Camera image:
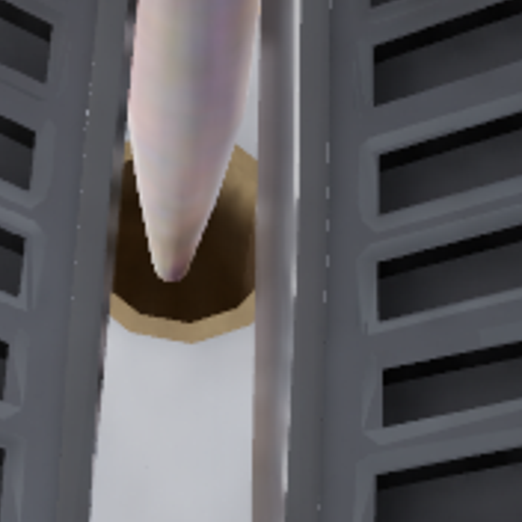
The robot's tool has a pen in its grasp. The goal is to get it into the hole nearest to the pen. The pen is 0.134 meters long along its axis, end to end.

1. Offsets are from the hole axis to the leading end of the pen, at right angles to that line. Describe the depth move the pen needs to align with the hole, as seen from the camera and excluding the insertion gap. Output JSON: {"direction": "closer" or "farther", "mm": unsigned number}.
{"direction": "farther", "mm": 2.4}
